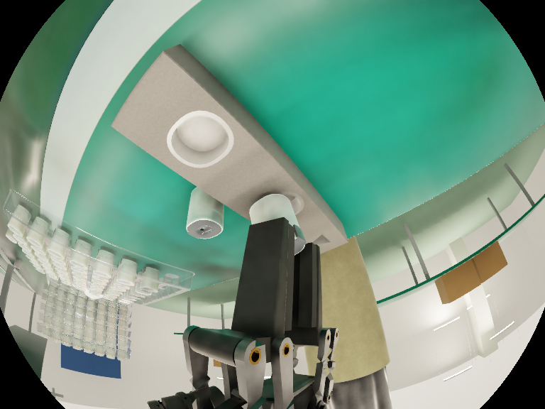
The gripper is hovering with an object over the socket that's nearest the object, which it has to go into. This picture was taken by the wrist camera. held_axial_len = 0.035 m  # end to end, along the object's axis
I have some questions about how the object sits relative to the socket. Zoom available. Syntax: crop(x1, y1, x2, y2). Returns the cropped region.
crop(230, 140, 340, 250)
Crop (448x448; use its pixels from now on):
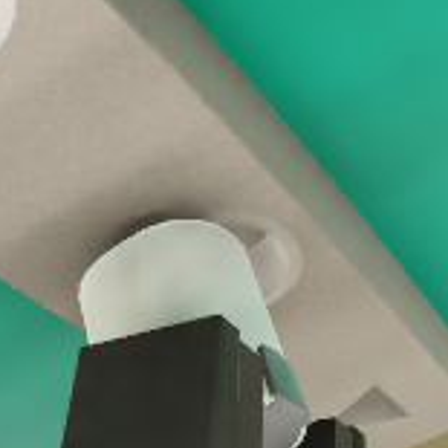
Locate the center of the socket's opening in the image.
(204, 277)
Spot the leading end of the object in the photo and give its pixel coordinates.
(164, 281)
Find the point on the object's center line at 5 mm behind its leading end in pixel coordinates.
(170, 302)
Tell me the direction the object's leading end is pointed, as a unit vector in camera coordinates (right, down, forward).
[-0.22, -0.72, 0.66]
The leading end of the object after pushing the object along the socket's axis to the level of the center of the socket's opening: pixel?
(161, 261)
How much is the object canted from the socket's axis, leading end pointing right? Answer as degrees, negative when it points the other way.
-6
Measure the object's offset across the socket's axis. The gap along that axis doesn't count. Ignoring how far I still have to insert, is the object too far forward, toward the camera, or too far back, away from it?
It's too far forward.
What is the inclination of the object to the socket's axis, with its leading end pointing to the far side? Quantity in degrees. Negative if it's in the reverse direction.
3
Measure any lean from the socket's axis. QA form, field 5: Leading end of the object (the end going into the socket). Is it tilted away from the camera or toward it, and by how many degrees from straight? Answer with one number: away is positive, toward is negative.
3°
